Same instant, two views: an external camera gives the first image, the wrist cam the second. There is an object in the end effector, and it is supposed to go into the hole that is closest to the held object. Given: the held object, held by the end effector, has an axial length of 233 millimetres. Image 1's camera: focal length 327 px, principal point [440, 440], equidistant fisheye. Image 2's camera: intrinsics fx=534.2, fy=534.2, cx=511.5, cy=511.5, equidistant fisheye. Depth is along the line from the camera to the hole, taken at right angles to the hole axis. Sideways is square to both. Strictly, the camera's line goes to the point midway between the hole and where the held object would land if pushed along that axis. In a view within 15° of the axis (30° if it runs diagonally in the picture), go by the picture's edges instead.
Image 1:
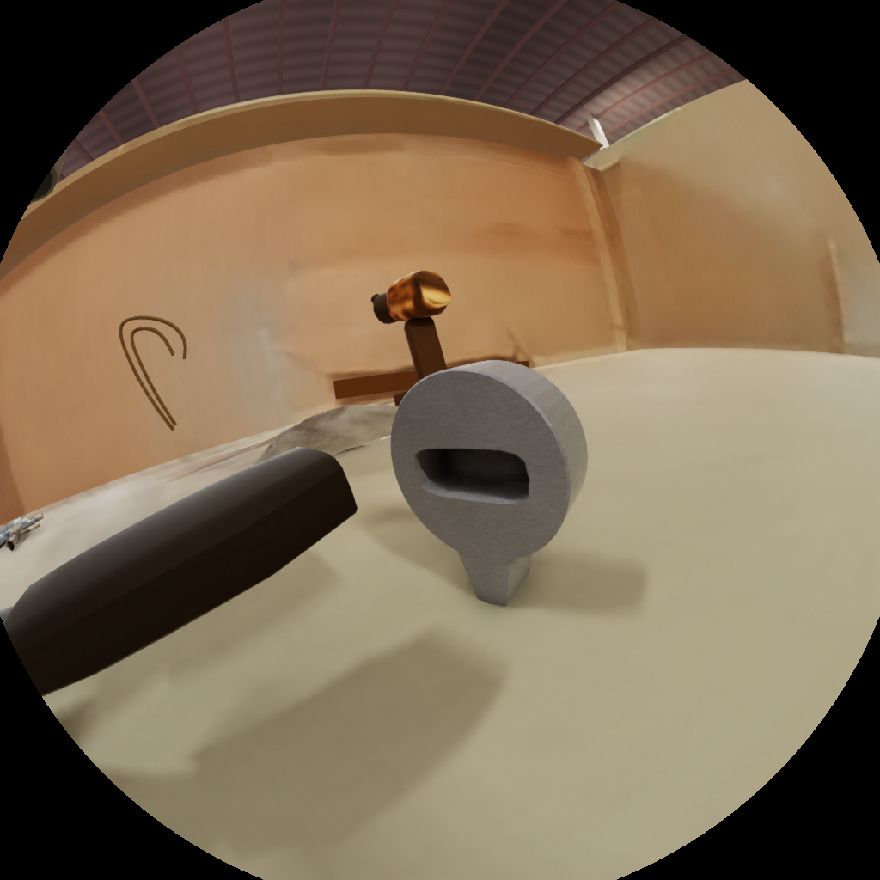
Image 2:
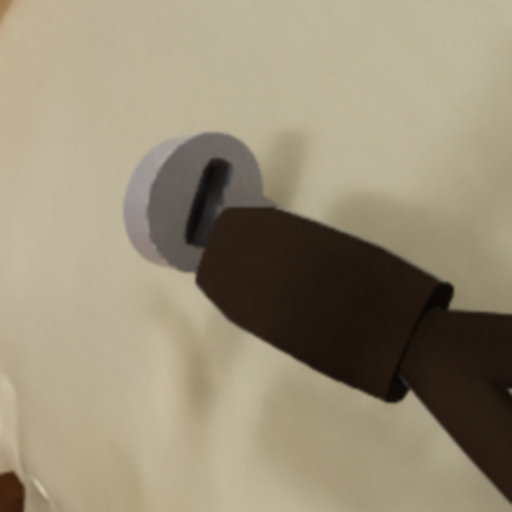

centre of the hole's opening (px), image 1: [465, 475]
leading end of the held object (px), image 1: [322, 476]
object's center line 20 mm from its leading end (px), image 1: [243, 518]
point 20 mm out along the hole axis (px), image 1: [415, 511]
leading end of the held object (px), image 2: [219, 249]
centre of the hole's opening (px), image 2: [208, 202]
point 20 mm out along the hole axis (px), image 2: [240, 205]
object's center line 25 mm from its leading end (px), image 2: [269, 269]
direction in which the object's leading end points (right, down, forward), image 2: [-0.87, -0.48, 0.13]
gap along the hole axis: 29 mm
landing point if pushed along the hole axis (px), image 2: [174, 241]
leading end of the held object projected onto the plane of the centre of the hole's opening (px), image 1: [409, 436]

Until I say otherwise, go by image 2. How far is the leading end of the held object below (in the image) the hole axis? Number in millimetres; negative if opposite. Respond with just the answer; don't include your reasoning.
16

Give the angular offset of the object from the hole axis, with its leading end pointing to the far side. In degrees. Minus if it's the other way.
-4

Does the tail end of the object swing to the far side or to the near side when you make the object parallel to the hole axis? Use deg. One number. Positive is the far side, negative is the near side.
-4

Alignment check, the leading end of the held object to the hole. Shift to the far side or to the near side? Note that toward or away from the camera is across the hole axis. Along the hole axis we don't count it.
far side

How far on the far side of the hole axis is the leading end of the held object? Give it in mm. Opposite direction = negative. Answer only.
-12

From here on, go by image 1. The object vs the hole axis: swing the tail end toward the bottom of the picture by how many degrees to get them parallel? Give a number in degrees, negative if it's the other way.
-1
